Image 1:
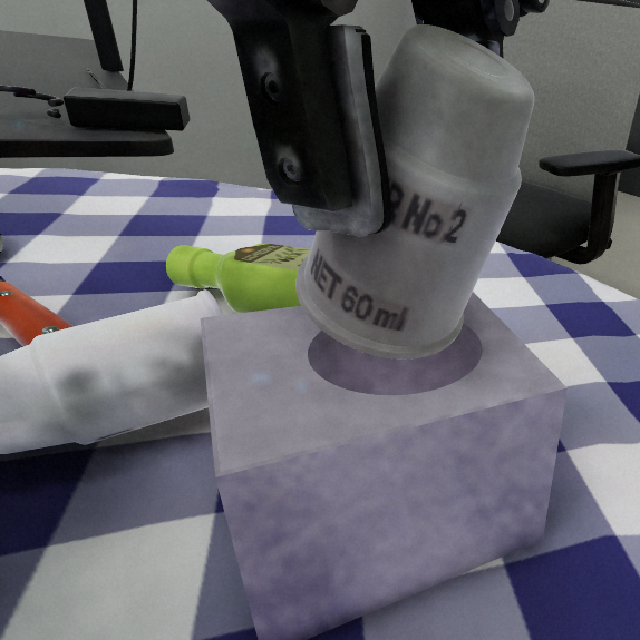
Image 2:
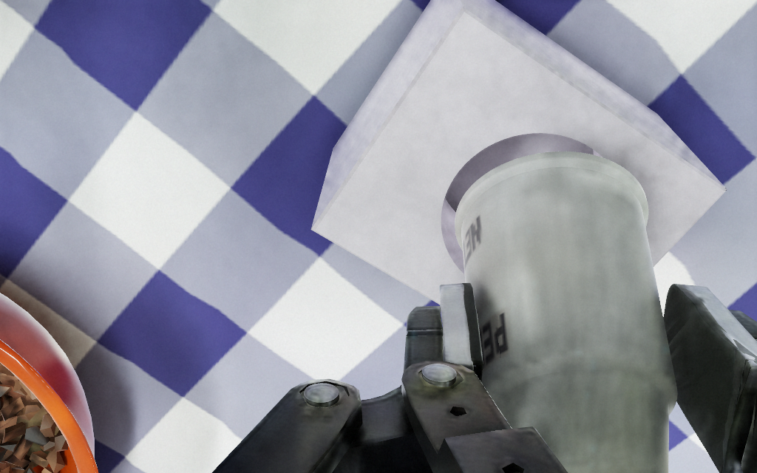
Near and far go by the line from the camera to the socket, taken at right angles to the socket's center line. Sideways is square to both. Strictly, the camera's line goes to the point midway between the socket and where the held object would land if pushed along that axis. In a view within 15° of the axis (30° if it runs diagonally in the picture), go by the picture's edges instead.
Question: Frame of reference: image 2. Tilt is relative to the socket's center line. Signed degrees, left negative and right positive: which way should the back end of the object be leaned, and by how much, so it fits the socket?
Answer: +9°

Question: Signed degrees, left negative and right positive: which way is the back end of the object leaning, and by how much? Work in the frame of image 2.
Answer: -9°

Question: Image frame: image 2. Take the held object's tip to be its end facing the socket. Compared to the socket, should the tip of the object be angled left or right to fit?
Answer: Left.

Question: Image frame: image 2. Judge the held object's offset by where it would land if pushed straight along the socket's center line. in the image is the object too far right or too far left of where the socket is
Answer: too far right

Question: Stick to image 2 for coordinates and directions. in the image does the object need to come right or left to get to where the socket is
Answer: left

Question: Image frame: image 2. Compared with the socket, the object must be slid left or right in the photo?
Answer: Left

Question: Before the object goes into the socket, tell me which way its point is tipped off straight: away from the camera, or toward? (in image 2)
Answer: Toward

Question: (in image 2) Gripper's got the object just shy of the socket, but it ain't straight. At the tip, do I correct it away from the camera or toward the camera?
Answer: Away

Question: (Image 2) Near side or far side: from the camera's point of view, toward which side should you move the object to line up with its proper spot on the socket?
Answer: Far side

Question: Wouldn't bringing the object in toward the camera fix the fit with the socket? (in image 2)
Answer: No
